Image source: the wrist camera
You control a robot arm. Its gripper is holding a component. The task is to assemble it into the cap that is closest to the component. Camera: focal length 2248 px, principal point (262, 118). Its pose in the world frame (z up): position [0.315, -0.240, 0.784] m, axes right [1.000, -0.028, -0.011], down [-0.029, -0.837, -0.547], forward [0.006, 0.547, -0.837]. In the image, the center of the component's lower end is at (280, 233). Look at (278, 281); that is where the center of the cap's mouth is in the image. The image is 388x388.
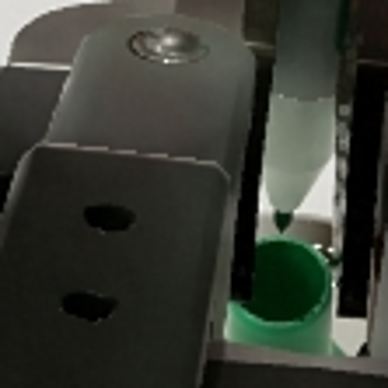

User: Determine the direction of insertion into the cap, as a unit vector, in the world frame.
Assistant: [0.00, 0.00, -1.00]
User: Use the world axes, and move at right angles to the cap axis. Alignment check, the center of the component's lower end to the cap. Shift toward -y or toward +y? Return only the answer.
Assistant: -y
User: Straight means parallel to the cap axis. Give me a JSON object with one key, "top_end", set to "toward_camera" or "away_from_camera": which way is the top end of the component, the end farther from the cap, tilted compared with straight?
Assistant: {"top_end": "away_from_camera"}
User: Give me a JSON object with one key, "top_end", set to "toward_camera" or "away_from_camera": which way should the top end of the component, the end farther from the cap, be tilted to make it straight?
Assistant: {"top_end": "toward_camera"}
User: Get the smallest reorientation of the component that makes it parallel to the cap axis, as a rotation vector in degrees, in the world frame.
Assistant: [9, -5, 0]
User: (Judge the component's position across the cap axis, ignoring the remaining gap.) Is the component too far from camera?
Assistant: Yes
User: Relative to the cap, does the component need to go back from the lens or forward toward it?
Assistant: Forward toward the lens, 2 mm.
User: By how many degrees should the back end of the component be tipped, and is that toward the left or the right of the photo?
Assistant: 4.8°, toward the left.
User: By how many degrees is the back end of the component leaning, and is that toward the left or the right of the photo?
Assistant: 4.8°, toward the right.
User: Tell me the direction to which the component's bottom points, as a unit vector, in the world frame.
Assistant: [-0.09, -0.15, -0.98]
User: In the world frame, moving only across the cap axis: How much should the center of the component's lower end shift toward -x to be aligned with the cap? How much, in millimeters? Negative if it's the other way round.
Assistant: 0
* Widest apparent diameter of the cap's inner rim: 94 px
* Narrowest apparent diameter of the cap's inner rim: 82 px
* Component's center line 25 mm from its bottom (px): (303, 58)
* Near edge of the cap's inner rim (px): (279, 323)
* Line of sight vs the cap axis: 29.0°
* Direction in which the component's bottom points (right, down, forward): [-0.07, 0.67, 0.74]
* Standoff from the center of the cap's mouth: 5 mm
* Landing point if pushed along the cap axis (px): (281, 261)
